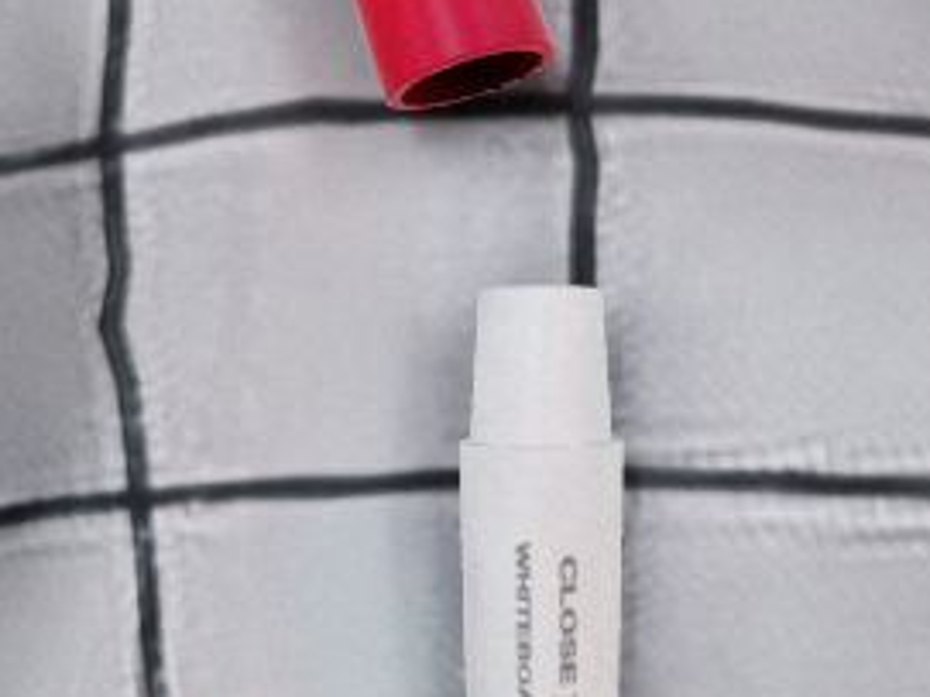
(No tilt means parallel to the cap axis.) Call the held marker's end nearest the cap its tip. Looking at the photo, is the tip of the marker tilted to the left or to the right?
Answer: To the right.
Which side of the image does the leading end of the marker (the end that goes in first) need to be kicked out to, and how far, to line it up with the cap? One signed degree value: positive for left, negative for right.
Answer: 17°
